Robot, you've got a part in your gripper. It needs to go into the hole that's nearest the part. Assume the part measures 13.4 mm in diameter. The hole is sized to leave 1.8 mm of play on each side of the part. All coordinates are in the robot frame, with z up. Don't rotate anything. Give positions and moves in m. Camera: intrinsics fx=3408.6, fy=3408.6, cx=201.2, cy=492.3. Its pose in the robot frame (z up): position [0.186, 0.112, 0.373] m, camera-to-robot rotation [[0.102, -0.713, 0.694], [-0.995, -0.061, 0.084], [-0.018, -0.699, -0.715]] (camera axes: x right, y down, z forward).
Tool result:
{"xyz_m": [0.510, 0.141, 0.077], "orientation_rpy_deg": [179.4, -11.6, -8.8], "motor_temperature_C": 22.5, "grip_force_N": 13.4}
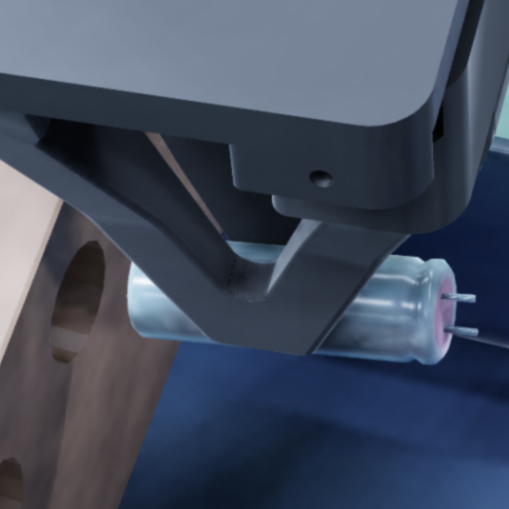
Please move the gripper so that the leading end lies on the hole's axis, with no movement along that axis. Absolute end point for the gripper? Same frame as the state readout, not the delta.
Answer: [0.511, 0.141, 0.069]
